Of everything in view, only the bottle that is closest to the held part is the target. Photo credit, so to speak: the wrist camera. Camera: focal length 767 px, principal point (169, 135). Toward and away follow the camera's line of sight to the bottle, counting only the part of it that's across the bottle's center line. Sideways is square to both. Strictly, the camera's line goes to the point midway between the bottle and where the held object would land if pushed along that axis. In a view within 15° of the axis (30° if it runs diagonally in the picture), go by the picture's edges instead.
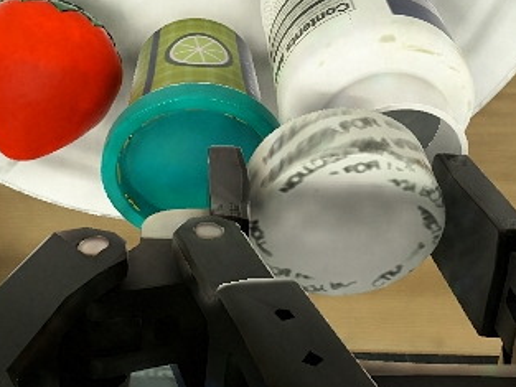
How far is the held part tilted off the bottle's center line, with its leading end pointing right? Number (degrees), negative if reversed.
1
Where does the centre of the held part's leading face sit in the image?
(334, 177)
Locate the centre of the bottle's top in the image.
(394, 163)
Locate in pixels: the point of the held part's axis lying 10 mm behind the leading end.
(341, 208)
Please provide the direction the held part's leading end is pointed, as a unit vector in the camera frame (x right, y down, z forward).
[0.03, -0.59, 0.81]
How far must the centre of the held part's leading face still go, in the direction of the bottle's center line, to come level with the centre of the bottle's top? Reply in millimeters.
3 mm
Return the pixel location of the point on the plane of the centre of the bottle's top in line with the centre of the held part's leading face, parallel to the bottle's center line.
(332, 169)
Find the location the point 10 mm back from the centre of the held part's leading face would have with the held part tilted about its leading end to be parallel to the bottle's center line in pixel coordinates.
(341, 208)
